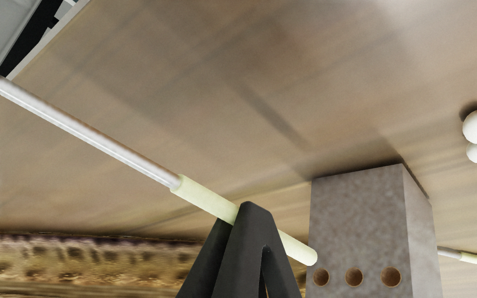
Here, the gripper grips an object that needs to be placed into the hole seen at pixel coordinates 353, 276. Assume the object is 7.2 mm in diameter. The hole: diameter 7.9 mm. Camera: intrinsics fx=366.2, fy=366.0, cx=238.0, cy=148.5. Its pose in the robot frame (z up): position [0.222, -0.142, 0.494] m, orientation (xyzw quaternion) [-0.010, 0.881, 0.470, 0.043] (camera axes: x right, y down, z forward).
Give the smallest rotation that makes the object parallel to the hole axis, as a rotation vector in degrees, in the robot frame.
[0, 0, -2]

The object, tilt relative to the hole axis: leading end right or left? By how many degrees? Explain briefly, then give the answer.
Leading end at (312,258)
50 mm back along its center line: (239,217)
If it were straight, that would be at (243,215)
The difference has a component of 4.6 px left
At about 2.45 px/mm, that's 4.6 / 2.45 = 1.9 mm
Its tail end leans asin(1.9 / 50) = 2° that way, so its leading end points right
=> Right, 2 degrees

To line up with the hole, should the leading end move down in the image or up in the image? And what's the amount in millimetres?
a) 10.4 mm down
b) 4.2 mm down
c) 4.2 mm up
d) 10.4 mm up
b

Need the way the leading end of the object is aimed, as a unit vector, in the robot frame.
[-0.62, 0.79, -0.01]
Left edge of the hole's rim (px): (345,278)
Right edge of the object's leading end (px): (319,256)
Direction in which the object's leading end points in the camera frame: [0.63, 0.47, 0.62]
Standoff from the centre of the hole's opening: 21.0 mm
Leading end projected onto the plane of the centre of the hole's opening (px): (333,271)
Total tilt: 2 degrees
